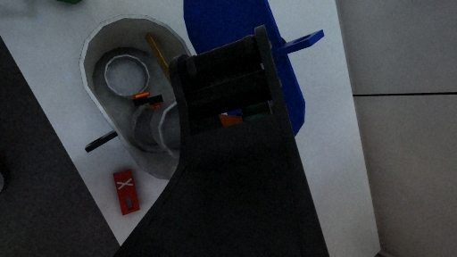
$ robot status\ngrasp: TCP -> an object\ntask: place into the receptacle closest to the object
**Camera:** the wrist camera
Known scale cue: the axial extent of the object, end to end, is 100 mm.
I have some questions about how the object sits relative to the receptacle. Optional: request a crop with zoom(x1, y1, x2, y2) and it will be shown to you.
zoom(110, 80, 220, 190)
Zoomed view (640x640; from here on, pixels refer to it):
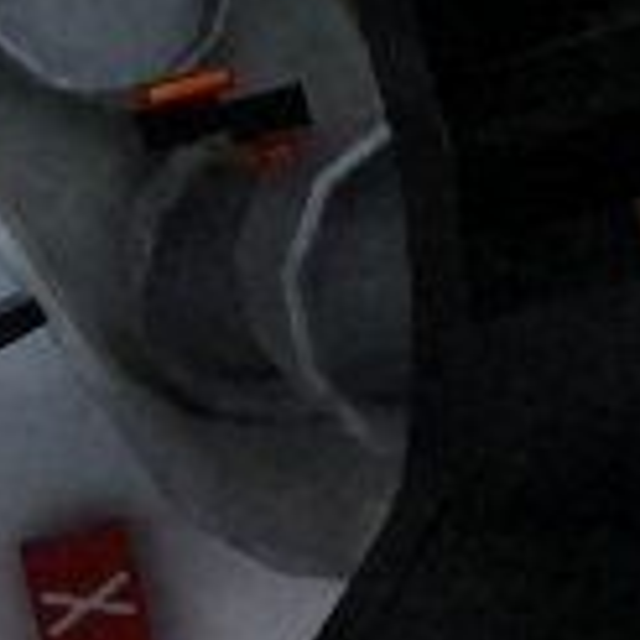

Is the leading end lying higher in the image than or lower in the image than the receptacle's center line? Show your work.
Leading end at [399, 263], receptacle at [291, 283]
Gap along the axis ≈ 75.8 mm
Pushed straight in, it lands at [296, 228]
Its miss has a component of 54.7 px toward the top of the picture
Scale that way ≈ 5.01 px/mm
Offset = 54.7 / 5.01 = 10.9 mm
Answer: Higher

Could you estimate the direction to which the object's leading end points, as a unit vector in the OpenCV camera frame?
[-0.45, -0.09, 0.89]

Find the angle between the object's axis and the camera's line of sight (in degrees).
15°

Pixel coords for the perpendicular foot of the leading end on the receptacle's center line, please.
[391, 336]
